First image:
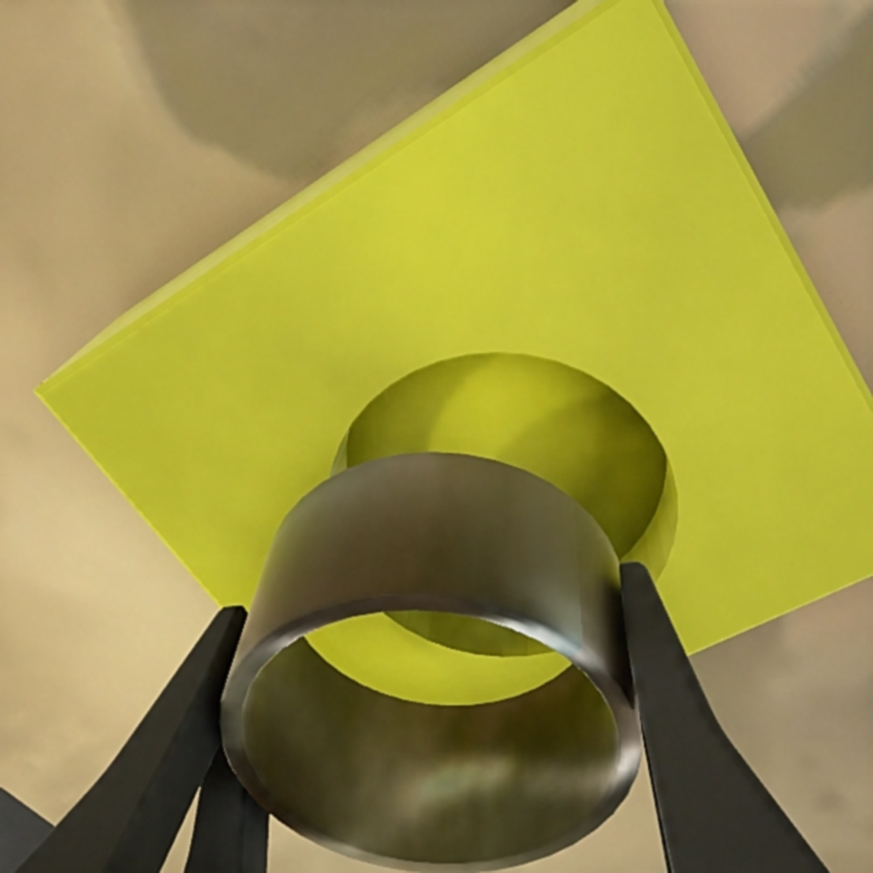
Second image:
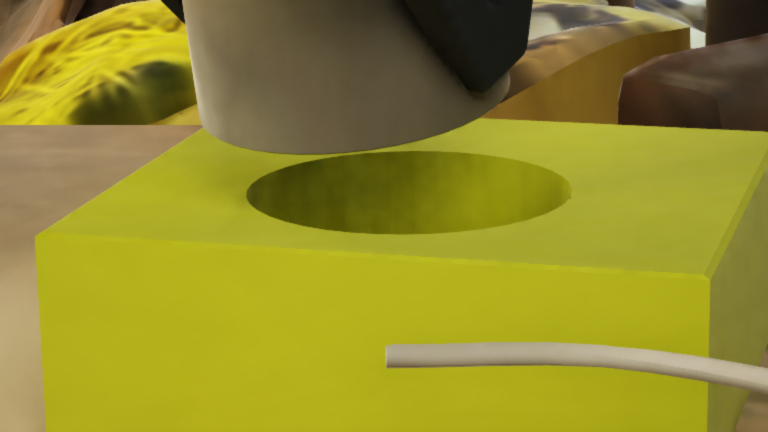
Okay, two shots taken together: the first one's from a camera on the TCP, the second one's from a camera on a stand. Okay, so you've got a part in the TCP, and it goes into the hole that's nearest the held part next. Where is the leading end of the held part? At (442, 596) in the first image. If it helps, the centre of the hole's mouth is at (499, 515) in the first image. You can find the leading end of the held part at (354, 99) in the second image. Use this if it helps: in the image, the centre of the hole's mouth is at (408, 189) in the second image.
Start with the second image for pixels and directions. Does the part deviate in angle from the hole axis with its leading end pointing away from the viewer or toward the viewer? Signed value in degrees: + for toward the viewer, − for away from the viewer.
-7

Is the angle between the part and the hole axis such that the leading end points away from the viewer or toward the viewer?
Away

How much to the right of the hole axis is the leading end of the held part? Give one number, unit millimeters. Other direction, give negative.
-9.4

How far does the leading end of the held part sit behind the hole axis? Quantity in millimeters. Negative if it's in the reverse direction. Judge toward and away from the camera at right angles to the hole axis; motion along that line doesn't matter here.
2.5

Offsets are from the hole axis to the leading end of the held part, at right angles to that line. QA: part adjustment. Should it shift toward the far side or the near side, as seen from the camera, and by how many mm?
Near side, 2.5 mm
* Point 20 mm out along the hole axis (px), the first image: (493, 583)
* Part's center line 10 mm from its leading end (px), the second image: (348, 46)
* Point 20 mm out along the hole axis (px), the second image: (407, 80)
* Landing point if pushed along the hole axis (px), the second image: (356, 187)
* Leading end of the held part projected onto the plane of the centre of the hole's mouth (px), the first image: (451, 541)
